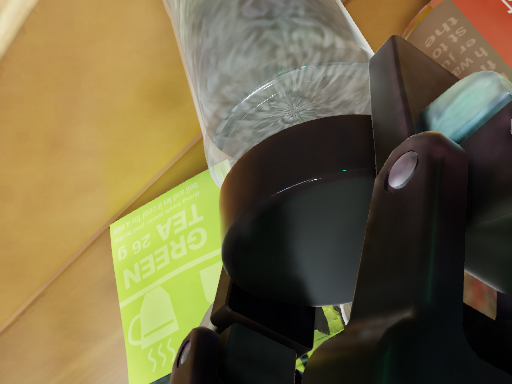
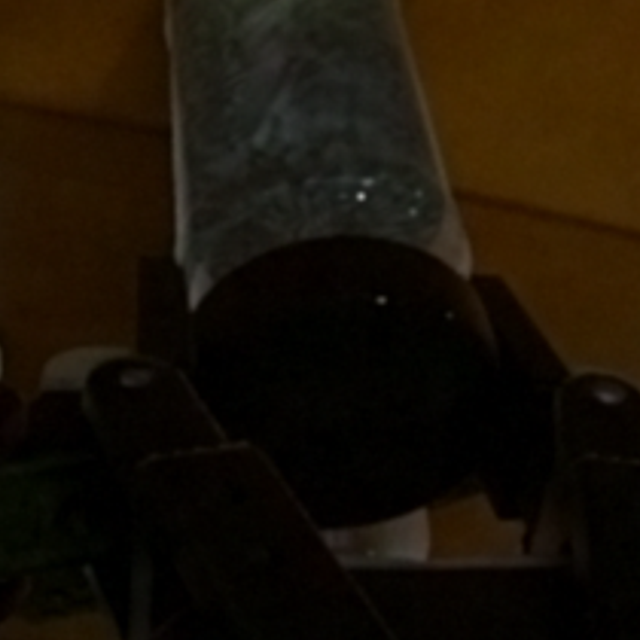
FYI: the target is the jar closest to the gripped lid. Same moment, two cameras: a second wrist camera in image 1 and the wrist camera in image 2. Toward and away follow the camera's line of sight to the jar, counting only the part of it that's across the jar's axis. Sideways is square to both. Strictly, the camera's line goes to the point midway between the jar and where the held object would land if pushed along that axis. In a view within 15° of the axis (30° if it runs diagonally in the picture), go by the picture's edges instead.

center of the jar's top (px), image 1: (310, 149)
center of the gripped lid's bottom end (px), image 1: (330, 198)
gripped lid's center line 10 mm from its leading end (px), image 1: (339, 240)
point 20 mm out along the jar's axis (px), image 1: (344, 225)
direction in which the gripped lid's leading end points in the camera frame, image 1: [-0.08, -0.77, 0.63]
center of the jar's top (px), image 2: (325, 290)
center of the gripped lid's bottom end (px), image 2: (334, 362)
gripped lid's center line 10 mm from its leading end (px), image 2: (342, 412)
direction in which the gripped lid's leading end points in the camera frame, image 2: [-0.01, -0.67, 0.75]
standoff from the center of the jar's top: 13.2 mm
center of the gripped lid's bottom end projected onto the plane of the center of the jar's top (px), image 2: (323, 289)
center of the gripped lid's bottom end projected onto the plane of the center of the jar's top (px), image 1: (308, 150)

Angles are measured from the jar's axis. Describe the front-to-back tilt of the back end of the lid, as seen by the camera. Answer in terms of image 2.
Leaning toward the camera

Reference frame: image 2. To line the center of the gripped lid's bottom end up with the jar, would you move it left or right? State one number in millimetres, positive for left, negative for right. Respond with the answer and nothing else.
-0.3
